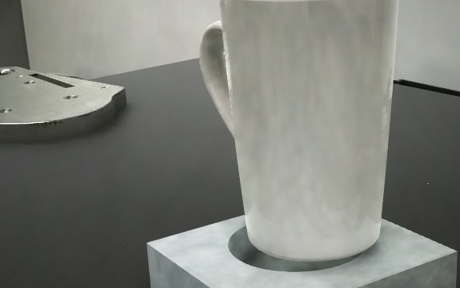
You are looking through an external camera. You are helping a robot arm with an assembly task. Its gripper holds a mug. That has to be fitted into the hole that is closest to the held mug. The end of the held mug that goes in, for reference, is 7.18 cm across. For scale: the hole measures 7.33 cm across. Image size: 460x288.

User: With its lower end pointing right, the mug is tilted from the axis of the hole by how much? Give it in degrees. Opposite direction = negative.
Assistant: 0.1

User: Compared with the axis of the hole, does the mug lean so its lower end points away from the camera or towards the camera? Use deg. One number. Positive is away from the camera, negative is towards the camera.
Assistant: 0.7

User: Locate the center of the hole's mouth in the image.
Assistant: [297, 241]

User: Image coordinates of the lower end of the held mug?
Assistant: [313, 234]

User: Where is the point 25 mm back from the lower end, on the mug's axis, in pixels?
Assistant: [312, 189]

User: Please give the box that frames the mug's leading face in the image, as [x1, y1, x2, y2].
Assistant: [248, 209, 379, 262]

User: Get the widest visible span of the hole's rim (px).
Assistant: 140 px

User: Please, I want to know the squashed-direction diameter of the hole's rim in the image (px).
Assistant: 56 px

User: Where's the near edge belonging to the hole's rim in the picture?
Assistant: [297, 271]

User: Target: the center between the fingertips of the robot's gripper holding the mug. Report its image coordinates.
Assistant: [308, 14]

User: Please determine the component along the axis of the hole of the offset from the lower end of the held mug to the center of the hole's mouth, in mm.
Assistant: 3.1 mm

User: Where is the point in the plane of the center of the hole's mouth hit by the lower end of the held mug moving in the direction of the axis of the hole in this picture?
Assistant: [313, 239]

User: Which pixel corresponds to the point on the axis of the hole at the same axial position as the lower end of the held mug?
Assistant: [297, 235]

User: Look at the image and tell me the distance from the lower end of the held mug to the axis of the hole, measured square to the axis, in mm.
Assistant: 8.5 mm
